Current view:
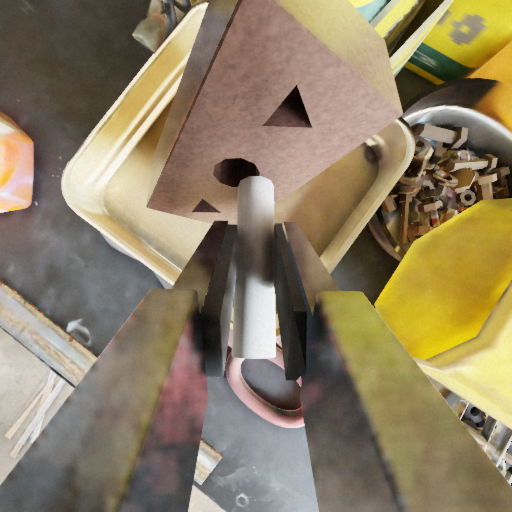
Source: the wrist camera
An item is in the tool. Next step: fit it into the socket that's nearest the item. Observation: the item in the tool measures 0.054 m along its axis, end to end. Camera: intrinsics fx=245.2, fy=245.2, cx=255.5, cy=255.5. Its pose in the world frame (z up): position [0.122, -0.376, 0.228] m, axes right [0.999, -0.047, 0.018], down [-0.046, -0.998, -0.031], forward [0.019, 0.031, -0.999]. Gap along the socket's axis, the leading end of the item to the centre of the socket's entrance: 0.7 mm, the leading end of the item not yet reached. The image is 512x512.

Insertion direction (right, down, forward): [-0.01, -0.95, 0.31]
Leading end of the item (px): (255, 186)
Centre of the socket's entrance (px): (236, 173)
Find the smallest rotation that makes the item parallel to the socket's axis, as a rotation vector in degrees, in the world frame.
[-1, 0, 1]
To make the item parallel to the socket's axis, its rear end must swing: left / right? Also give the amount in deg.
1 degree right
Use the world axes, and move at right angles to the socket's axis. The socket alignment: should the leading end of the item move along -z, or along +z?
+z
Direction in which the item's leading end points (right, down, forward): [0.01, -0.96, 0.29]
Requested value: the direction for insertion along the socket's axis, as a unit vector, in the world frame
[0.04, 0.96, -0.28]
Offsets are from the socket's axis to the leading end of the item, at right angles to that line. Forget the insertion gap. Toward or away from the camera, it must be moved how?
Toward the camera
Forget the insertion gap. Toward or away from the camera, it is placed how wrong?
Too far away from the camera
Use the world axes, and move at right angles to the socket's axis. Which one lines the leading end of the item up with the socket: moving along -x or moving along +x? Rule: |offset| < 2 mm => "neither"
-x
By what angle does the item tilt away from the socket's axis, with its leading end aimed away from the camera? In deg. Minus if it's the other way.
-1
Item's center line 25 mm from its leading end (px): (254, 255)
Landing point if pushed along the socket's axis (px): (255, 184)
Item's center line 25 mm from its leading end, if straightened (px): (256, 255)
